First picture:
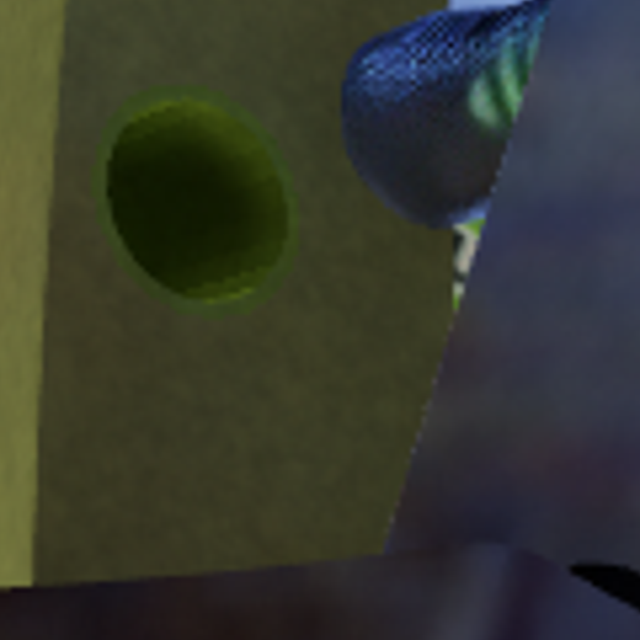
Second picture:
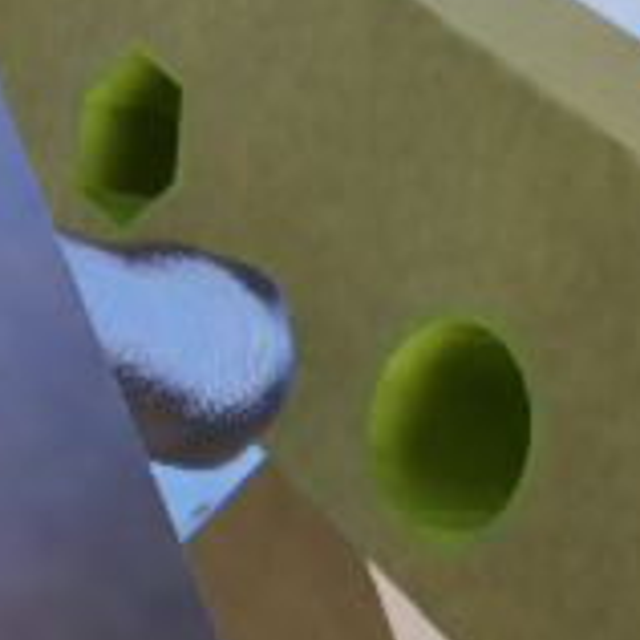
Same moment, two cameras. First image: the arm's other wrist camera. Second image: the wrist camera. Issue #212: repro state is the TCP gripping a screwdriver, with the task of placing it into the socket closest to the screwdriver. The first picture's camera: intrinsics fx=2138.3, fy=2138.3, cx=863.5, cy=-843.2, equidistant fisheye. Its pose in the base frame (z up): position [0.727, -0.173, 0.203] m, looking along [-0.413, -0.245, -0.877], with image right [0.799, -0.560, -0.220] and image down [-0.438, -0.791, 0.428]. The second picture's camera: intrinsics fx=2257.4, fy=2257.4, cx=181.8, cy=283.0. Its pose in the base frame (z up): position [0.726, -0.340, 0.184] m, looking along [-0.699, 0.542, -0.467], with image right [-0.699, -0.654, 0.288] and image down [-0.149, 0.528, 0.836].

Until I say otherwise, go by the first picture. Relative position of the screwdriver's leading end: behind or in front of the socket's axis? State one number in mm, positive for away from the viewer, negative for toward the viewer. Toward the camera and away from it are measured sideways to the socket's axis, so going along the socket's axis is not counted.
2.9

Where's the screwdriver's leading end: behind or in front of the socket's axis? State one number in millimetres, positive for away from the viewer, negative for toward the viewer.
2.9

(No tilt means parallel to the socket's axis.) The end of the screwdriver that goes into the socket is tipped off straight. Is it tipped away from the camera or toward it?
toward

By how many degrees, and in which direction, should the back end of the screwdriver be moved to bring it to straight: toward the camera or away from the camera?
8°, toward the camera
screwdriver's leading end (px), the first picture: (392, 139)
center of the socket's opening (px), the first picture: (199, 199)
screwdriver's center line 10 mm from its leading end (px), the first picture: (485, 105)
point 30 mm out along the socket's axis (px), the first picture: (415, 121)
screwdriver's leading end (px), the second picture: (241, 373)
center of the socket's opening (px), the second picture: (447, 428)
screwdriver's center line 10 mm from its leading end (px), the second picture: (141, 345)
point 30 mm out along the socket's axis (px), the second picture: (164, 406)
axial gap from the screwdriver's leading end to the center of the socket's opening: 23.3 mm
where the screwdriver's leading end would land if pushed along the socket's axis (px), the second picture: (456, 393)
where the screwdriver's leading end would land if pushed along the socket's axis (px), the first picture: (227, 197)
